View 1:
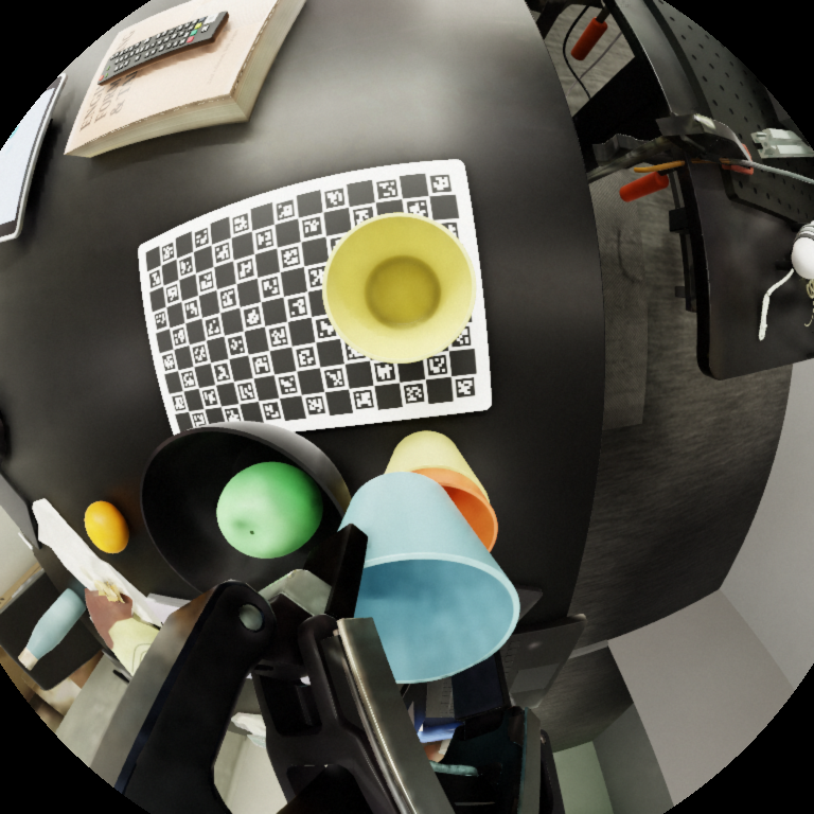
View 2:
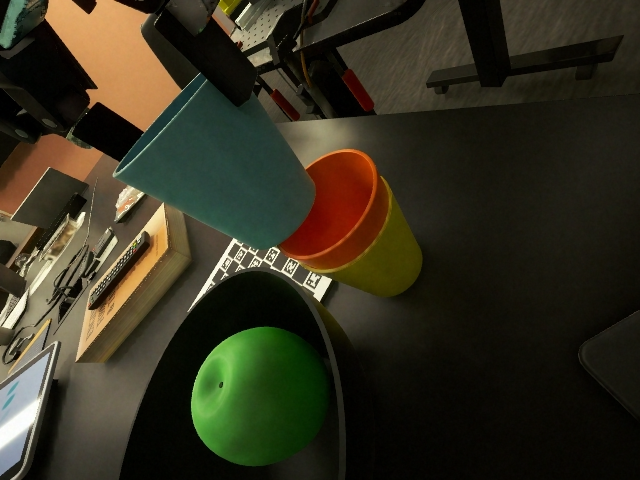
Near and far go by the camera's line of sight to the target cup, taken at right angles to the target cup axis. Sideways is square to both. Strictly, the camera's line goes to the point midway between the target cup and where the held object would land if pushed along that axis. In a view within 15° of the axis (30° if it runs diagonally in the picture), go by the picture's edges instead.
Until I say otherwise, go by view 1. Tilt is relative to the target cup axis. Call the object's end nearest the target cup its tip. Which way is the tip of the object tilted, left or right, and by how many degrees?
Left, 5 degrees
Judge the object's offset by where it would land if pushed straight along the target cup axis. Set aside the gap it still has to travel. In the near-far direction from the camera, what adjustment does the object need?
Move it farther from the camera.
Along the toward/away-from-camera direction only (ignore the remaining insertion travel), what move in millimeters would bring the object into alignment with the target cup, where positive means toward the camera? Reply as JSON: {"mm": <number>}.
{"mm": -19.6}
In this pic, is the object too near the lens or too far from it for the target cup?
Too near
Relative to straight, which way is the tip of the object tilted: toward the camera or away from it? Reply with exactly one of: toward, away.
away
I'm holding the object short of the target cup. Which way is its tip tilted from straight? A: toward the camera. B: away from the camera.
B
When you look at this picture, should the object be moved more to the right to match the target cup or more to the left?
right
